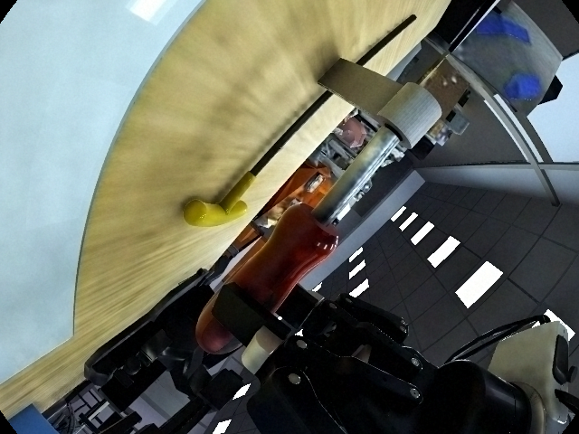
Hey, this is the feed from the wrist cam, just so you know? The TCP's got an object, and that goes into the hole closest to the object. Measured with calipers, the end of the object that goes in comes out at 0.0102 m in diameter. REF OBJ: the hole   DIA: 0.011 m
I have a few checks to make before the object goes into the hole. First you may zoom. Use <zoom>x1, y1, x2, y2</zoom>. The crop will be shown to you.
<zoom>320, 110, 420, 210</zoom>
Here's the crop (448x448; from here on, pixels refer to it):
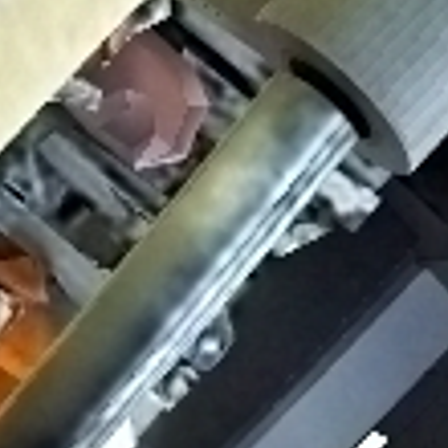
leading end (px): [317, 104]
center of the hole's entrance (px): [330, 98]
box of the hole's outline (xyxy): [288, 58, 371, 138]
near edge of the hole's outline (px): [340, 88]
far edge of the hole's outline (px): [321, 107]
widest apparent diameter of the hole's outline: 112 px
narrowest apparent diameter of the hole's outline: 27 px
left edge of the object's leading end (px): [276, 70]
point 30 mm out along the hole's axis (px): [127, 311]
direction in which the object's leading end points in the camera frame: [0.61, -0.74, -0.30]
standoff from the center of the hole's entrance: 2.1 mm
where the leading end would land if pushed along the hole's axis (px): [331, 90]
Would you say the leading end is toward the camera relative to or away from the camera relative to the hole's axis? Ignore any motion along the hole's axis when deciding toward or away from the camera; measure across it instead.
toward
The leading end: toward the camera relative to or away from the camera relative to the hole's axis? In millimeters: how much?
toward, 2.7 mm
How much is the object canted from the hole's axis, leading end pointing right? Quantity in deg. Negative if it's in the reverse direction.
-4
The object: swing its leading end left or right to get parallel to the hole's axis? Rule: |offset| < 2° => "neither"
right
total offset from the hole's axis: 2.7 mm
